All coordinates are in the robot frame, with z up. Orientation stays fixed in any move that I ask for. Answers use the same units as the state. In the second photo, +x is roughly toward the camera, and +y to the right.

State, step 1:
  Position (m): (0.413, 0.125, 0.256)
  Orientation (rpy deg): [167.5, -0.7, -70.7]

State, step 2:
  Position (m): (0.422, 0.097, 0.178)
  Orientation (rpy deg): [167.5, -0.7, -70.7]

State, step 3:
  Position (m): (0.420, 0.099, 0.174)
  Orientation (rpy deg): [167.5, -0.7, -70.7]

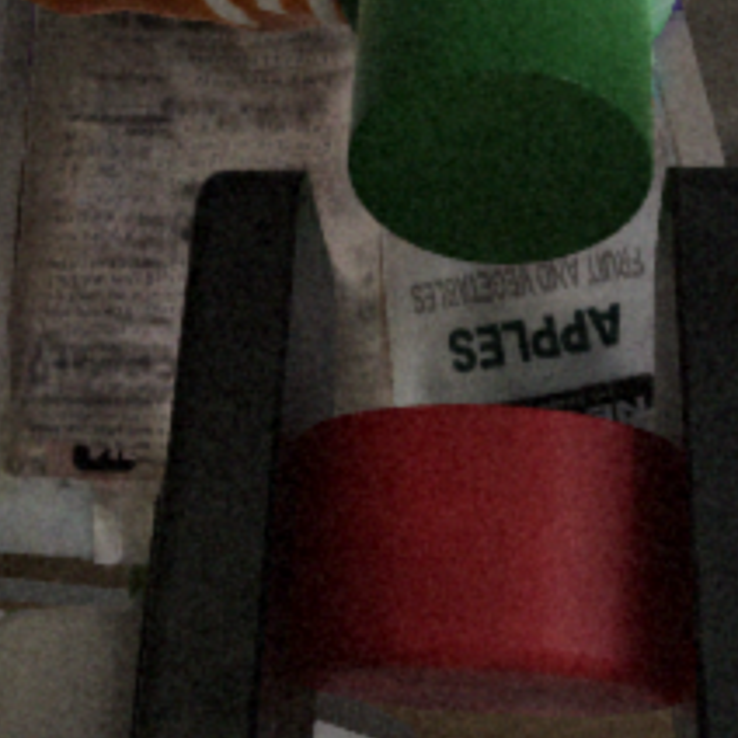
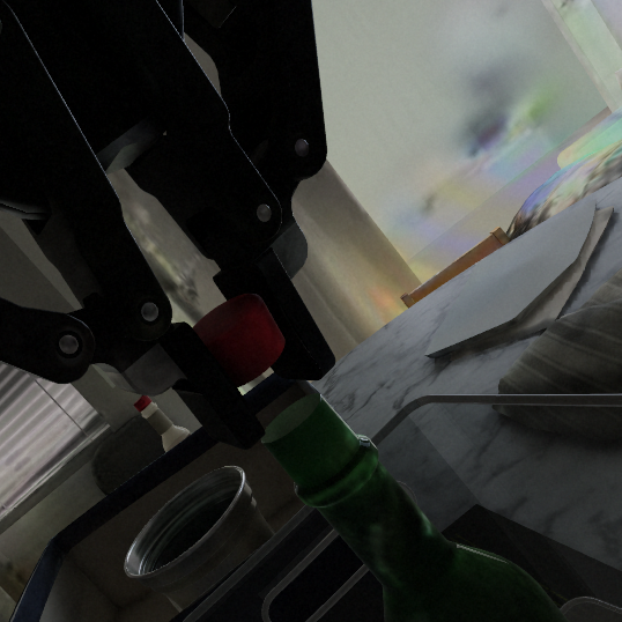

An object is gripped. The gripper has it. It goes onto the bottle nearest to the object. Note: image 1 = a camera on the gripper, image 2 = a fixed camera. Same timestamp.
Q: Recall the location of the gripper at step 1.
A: (0.413, 0.125, 0.256)
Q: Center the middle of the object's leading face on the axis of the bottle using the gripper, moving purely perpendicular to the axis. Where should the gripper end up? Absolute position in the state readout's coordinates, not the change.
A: (0.418, 0.098, 0.174)
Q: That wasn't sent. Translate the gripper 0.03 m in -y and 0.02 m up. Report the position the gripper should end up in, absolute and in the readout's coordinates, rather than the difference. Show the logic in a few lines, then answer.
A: Now at (0.420, 0.099, 0.174)
Move by (0.000, -0.030, 0.020)
x: 0.420 + 0.000 = 0.420
y: 0.099 - 0.030 = 0.069
z: 0.174 + 0.020 = 0.194
=> (0.420, 0.069, 0.194)
